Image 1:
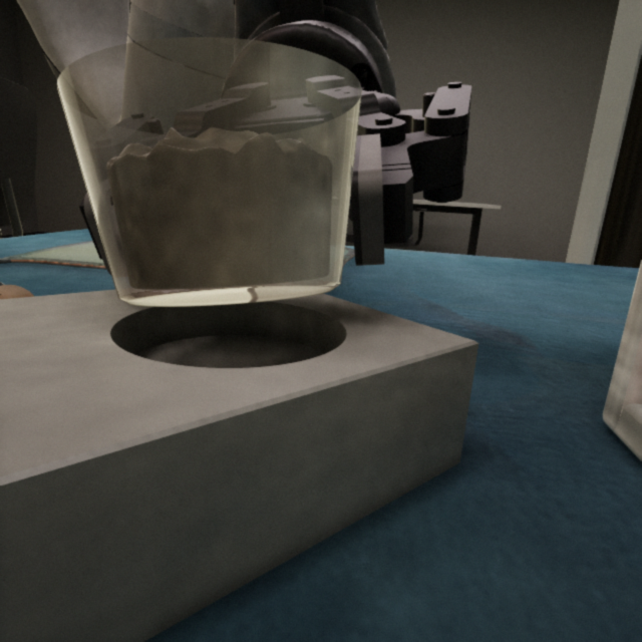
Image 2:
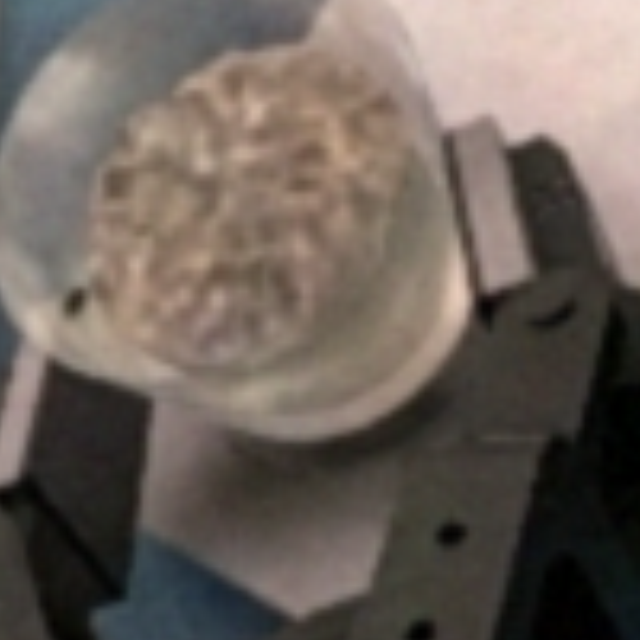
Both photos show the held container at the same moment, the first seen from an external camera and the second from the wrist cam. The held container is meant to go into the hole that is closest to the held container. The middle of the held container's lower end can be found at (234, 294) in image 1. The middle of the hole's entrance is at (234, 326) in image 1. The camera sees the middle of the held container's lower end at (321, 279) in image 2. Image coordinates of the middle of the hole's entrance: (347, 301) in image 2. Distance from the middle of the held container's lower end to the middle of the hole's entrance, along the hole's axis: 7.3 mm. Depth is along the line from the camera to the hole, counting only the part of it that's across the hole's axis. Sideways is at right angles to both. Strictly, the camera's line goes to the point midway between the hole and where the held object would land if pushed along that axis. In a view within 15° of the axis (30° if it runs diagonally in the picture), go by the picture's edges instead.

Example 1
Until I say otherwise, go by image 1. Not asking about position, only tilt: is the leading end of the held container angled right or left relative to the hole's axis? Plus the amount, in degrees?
5° right

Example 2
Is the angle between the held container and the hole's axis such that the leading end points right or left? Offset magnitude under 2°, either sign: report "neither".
Right

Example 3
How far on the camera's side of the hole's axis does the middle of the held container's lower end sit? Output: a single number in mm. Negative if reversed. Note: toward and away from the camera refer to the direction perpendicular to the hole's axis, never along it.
-0.1

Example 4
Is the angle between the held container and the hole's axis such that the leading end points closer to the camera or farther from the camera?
Closer

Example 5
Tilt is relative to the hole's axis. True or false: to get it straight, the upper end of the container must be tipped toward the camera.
True
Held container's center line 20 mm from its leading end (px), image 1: (227, 202)
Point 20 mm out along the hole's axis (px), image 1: (234, 236)
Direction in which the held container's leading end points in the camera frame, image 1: [0.05, 0.99, 0.15]
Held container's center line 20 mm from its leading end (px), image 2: (261, 218)
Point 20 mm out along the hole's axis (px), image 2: (272, 236)
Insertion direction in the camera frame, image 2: [0.55, 0.55, 0.63]
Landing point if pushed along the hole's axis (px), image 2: (347, 302)
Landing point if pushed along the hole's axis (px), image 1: (234, 325)
